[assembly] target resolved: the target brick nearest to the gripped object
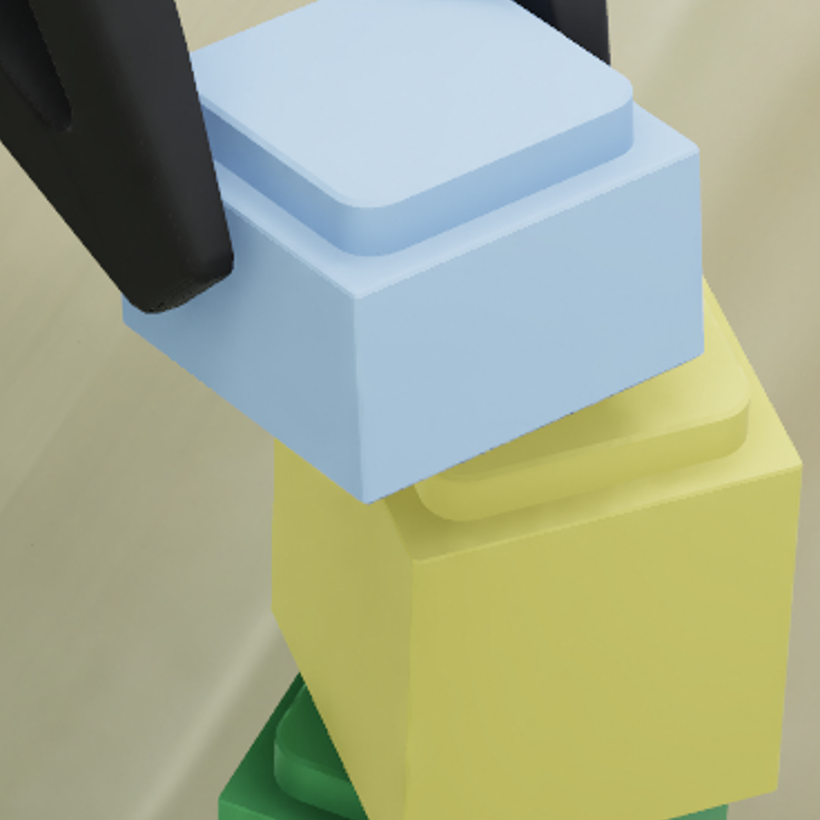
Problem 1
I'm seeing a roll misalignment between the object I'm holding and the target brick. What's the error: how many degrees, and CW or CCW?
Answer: 16° CCW
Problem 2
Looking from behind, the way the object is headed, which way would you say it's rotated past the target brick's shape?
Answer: Counterclockwise.
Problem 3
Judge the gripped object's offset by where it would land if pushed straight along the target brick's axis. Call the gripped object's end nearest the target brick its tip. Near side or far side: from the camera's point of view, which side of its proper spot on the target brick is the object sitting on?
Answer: Near side
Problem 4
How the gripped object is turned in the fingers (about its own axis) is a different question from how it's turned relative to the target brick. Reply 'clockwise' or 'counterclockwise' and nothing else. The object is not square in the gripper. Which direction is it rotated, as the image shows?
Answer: counterclockwise
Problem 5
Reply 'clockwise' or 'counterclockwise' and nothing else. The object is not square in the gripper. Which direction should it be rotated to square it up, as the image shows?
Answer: clockwise
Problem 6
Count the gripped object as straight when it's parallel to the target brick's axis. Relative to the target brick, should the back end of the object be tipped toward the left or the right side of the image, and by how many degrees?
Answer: Toward the right side, 4 degrees
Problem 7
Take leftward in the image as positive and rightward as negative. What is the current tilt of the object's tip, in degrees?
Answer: -4°
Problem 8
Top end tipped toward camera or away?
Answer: away
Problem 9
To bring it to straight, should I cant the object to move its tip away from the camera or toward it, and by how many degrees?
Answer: Tip away from the camera, 12°
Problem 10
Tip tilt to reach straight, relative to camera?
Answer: 12° away from the camera.
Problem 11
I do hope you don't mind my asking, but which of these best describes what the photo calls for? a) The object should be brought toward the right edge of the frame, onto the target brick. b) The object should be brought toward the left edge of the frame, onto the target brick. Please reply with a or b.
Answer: a
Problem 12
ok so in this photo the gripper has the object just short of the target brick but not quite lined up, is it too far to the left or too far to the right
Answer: too far to the left
